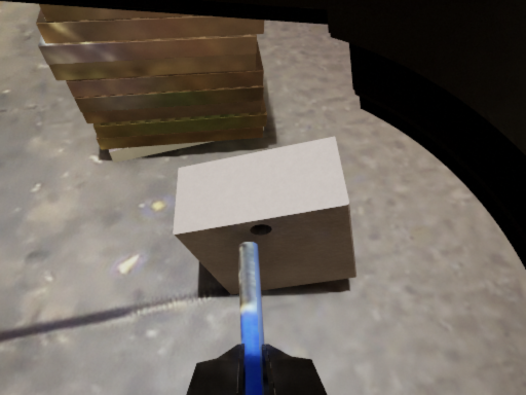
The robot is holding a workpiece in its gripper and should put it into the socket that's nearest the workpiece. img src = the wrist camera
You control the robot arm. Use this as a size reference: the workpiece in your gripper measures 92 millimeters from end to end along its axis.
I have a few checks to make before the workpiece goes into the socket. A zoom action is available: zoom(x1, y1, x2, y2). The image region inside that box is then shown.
zoom(170, 200, 300, 330)
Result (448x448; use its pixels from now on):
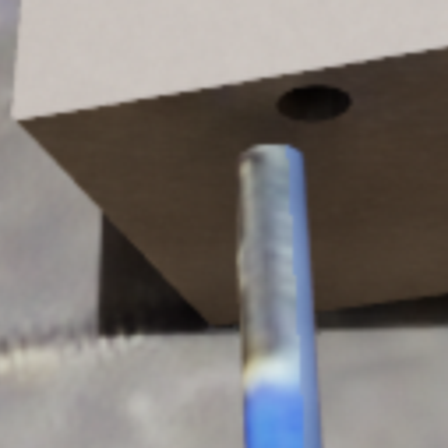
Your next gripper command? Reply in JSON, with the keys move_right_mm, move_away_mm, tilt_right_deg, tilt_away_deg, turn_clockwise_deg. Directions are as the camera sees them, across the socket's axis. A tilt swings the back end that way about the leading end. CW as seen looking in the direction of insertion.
{"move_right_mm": 5.7, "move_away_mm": -4.6, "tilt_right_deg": -1, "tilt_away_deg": 3, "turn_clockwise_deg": 0}
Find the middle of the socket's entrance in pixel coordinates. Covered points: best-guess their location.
[313, 104]
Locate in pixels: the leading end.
[269, 161]
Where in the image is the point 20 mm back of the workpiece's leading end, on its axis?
[277, 317]
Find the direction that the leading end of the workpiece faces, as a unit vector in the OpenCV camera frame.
[-0.07, -0.80, 0.60]
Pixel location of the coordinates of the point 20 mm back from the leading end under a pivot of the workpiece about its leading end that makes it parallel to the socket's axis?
[275, 321]
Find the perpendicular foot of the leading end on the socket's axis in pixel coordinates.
[316, 142]
